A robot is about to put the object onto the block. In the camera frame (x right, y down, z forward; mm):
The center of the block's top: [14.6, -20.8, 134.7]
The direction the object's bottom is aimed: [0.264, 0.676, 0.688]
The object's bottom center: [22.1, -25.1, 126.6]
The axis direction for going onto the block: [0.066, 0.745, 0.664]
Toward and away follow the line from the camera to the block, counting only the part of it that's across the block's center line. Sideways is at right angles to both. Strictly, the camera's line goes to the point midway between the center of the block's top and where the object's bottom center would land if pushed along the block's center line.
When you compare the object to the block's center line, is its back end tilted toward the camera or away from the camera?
Toward

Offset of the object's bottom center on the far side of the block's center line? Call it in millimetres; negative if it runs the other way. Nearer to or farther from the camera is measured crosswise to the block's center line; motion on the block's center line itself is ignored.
-2.1

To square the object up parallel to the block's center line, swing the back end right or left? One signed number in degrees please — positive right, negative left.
11

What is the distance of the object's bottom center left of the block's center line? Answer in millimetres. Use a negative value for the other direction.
-8.4
